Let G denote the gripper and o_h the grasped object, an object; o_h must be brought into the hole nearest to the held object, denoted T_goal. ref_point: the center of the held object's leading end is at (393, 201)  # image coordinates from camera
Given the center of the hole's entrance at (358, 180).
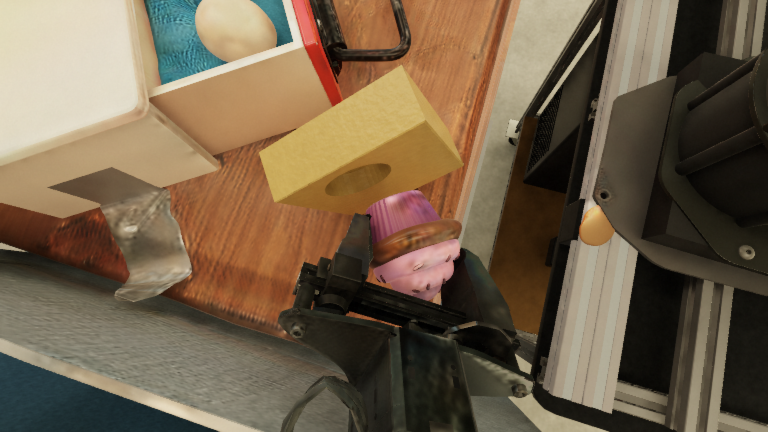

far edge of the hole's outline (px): (363, 190)
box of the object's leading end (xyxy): [364, 188, 421, 212]
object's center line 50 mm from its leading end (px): (427, 294)
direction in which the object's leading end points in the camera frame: [-0.33, -0.93, 0.18]
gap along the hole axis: 21.8 mm
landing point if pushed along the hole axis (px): (378, 164)
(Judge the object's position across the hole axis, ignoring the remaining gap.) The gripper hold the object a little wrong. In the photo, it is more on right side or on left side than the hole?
Right side
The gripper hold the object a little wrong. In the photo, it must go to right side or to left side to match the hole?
Left side
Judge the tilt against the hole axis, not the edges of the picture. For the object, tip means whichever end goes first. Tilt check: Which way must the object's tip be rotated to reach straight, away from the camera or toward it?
The tip must be rotated 2° away from the camera.
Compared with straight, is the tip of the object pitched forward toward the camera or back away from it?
The tip is pitched forward toward the camera.
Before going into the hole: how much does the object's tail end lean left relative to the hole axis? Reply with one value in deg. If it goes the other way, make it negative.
1
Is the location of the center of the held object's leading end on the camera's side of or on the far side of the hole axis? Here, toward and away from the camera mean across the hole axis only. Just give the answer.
camera's side
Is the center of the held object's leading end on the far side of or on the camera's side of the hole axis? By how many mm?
camera's side, 13.5 mm
